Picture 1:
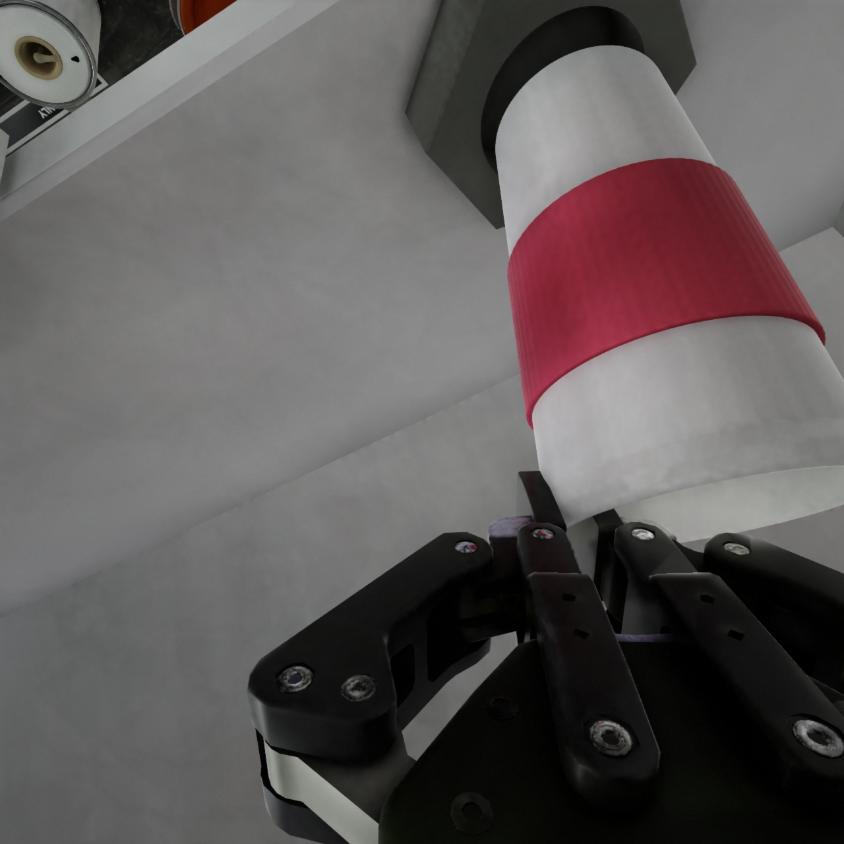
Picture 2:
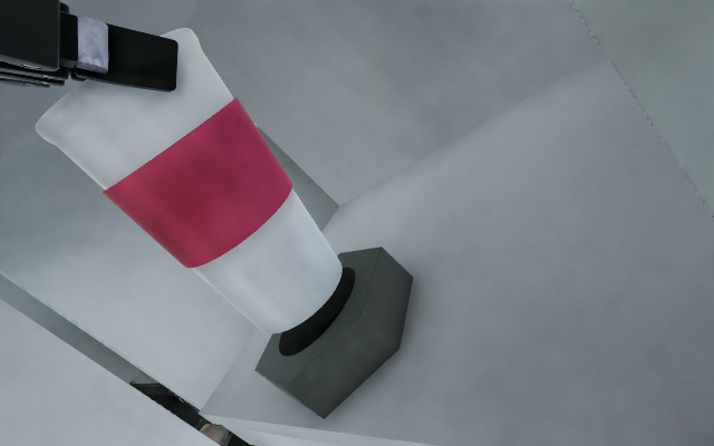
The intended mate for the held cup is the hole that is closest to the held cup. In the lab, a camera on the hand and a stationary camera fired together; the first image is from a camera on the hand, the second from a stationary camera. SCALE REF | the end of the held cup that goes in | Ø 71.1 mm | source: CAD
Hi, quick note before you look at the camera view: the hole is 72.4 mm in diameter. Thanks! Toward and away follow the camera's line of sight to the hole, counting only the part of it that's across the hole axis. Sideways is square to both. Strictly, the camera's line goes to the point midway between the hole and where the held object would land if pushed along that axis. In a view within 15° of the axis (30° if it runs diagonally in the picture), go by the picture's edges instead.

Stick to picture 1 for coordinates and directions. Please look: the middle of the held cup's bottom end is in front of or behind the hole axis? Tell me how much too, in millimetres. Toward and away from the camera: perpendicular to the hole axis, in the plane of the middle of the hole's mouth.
Behind, 0.3 mm
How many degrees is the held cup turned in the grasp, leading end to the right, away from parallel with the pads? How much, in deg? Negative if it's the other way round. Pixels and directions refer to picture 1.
-7
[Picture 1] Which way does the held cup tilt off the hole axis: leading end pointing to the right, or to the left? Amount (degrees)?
Right, 12 degrees
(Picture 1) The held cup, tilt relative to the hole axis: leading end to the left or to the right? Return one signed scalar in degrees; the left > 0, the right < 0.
-12
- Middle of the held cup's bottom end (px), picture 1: (577, 131)
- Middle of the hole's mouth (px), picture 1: (562, 108)
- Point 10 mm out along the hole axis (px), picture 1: (572, 121)
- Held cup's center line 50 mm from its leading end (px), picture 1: (608, 224)
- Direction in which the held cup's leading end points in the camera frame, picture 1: [-0.11, -0.91, 0.41]
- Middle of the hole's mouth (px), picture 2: (316, 309)
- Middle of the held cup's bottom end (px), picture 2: (299, 293)
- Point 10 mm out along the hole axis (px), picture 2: (305, 299)
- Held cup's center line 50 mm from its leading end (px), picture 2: (252, 237)
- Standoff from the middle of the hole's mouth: 16.1 mm
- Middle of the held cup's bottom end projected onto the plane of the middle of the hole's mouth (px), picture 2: (317, 308)
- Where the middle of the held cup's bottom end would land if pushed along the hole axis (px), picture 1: (561, 110)
